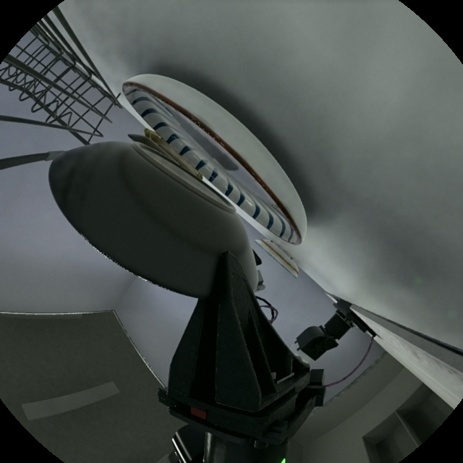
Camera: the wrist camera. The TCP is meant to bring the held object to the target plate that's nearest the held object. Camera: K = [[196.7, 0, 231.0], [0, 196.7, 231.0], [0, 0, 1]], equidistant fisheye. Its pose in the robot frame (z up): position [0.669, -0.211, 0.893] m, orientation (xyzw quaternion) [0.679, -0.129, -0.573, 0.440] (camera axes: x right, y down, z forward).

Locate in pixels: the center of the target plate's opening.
[207, 168]
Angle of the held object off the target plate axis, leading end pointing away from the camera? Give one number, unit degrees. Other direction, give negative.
-6
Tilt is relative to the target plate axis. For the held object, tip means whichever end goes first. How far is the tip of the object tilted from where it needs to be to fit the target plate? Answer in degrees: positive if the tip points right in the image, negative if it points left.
-7°
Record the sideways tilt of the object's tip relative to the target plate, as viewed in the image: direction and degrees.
Left, 7°
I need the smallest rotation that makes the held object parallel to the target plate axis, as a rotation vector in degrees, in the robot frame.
[-8, 5, 0]
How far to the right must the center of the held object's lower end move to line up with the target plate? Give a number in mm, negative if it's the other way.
10
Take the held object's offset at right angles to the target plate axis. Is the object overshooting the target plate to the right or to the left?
left
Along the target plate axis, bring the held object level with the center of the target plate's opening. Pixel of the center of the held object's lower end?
[198, 160]
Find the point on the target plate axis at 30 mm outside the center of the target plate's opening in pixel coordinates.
[184, 194]
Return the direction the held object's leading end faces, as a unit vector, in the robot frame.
[0.09, 0.13, -0.99]
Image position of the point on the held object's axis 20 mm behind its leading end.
[173, 193]
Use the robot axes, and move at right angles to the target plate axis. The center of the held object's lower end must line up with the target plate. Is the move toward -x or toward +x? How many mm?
Can't tell exactly from this view: somewhere between 13 mm -x and 6 mm +x. A closer look or another angle would help.
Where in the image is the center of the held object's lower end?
[186, 173]
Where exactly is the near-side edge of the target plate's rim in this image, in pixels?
[230, 154]
